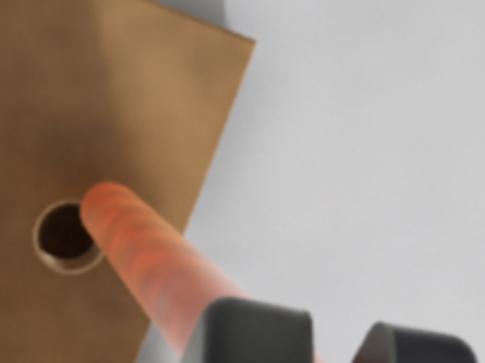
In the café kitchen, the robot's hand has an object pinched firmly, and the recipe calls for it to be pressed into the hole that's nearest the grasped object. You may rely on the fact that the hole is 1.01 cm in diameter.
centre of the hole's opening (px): [71, 237]
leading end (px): [109, 211]
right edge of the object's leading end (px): [138, 210]
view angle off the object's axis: 7°
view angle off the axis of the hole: 8°
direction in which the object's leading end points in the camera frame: [-0.17, -0.17, 0.97]
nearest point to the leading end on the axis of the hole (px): [75, 244]
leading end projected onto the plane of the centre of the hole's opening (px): [104, 204]
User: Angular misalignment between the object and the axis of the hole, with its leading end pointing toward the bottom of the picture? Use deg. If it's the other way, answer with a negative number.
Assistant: +1
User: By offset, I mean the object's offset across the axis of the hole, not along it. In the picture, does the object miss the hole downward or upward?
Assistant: It misses upward in the picture.
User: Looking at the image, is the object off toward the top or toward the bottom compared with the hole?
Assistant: It's off toward the top of the image.
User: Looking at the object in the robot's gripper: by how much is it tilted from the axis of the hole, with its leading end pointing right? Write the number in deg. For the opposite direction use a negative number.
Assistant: +1
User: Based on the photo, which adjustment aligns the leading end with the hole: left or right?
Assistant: left
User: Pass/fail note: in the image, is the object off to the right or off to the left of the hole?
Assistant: Off to the right
